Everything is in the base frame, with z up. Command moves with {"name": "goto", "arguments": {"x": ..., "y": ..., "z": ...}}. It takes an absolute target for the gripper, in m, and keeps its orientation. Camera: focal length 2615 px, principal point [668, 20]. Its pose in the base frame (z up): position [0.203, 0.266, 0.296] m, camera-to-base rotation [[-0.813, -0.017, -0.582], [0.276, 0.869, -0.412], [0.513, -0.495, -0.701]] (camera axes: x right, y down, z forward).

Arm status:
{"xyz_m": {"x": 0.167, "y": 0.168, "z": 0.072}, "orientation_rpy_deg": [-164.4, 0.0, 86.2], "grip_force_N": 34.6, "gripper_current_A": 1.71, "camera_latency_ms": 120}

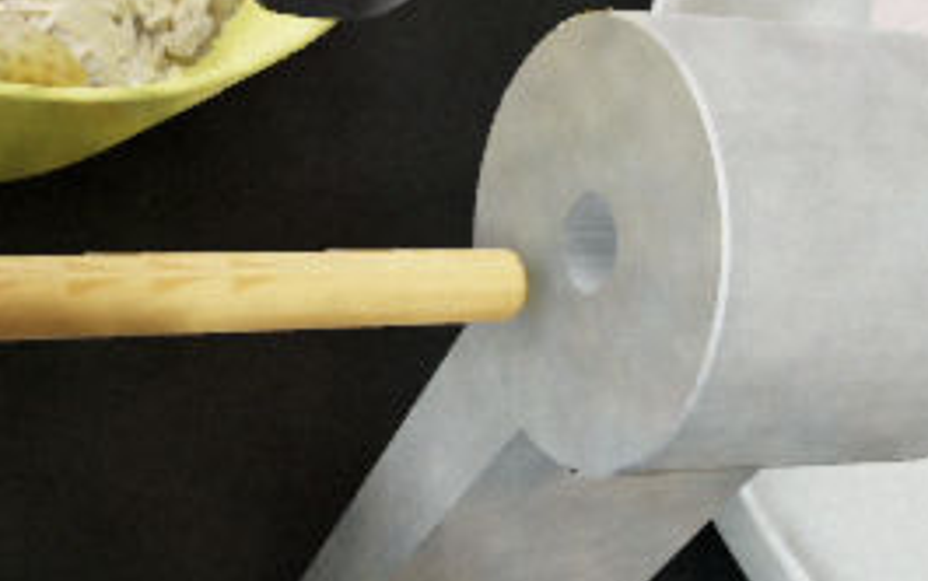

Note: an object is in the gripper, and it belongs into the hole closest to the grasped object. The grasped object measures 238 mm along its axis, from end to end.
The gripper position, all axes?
{"x": 0.167, "y": 0.168, "z": 0.072}
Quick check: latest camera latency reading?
120 ms
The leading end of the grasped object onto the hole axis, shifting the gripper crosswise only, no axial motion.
{"name": "goto", "arguments": {"x": 0.167, "y": 0.163, "z": 0.072}}
